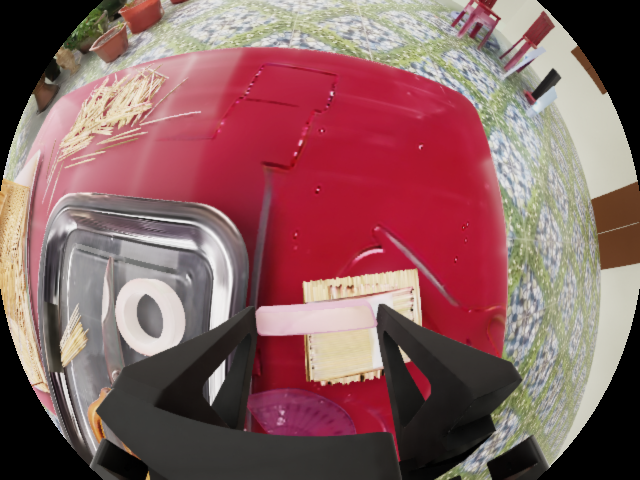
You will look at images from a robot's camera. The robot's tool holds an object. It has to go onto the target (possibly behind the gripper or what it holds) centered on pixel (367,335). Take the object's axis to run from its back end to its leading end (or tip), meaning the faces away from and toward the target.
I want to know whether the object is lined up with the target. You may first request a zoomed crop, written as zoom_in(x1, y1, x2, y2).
zoom_in(110, 90, 500, 480)
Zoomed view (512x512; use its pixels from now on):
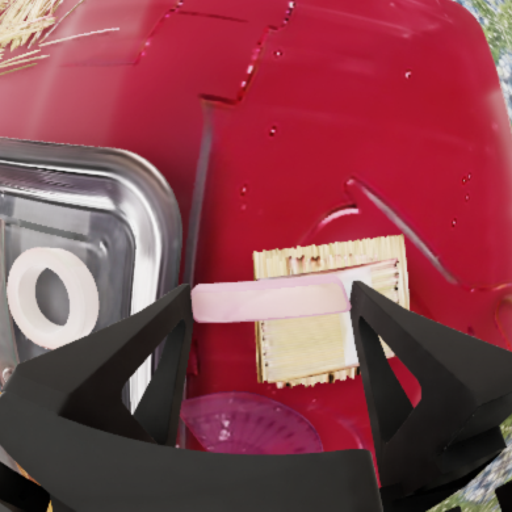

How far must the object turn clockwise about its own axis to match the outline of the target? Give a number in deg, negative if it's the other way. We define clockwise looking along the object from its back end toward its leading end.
1

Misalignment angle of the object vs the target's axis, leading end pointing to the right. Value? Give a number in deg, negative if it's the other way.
9

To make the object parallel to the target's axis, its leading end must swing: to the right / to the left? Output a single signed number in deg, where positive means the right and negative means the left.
-9

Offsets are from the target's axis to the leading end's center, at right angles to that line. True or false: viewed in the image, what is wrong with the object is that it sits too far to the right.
False

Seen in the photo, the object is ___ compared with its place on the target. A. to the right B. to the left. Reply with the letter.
B

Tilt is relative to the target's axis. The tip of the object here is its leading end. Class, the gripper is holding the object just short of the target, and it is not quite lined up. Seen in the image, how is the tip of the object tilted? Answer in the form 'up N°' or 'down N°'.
up 10°

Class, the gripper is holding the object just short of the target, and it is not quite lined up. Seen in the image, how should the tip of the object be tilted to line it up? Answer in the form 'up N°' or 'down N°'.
down 10°

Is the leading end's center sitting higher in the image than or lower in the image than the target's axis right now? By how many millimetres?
higher, 15 mm

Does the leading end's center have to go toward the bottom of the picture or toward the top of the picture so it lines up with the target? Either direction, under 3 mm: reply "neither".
down

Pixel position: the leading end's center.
(270, 296)

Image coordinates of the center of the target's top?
(337, 321)

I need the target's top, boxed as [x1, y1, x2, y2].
[255, 256, 402, 384]

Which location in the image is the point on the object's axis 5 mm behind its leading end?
(270, 300)

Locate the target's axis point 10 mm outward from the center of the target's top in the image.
(345, 326)

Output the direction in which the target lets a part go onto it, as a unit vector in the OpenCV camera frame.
[-0.15, 0.18, 0.97]

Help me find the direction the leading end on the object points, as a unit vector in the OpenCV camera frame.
[0.01, 0.01, 1.00]

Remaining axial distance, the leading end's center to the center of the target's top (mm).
8 mm

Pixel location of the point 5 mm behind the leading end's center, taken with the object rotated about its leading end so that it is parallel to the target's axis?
(272, 298)

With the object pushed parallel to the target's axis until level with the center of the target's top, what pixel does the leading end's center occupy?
(268, 293)
